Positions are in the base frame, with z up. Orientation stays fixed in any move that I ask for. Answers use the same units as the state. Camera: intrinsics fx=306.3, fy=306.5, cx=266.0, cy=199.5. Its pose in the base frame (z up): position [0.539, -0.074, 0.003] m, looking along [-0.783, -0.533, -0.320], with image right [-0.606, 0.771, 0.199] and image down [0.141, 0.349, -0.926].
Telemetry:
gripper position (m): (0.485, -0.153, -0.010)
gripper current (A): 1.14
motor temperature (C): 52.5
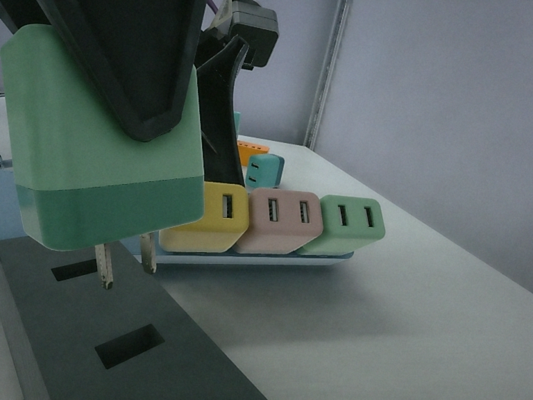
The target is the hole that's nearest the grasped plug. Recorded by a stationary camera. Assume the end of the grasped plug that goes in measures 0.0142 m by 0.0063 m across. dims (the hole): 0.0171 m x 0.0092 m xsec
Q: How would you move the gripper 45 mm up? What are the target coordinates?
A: (0.485, -0.153, 0.035)
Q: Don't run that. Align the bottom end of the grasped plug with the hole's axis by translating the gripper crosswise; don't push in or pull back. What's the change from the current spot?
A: (0.002, 0.006, 0.000)
